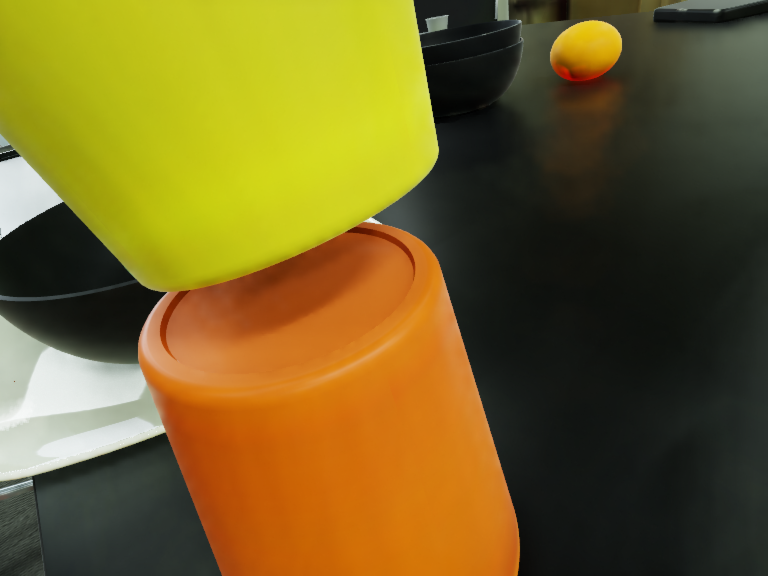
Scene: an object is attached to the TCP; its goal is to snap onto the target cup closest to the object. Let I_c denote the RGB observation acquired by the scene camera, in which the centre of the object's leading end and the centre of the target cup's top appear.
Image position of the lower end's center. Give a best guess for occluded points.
[294, 212]
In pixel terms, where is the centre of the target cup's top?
[289, 283]
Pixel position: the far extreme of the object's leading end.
[287, 190]
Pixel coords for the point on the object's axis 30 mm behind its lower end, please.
[208, 33]
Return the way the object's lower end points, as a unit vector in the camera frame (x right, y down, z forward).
[0.36, 0.84, 0.41]
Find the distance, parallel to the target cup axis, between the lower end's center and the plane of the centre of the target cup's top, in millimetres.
11 mm
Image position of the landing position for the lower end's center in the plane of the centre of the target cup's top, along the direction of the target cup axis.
[310, 265]
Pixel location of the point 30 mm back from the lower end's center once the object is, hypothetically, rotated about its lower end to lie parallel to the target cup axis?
[236, 21]
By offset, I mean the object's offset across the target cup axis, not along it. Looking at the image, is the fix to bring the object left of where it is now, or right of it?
The fix is to bring it left.
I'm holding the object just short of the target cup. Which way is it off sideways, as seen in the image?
Right.
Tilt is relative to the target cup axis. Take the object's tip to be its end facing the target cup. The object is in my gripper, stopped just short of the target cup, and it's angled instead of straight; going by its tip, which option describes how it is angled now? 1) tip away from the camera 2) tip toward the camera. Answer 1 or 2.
2
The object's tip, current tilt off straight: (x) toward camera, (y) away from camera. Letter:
x
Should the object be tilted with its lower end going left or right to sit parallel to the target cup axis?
left
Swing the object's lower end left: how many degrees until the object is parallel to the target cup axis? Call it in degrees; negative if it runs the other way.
9
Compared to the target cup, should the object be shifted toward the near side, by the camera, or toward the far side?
Toward the near side, 4 mm.
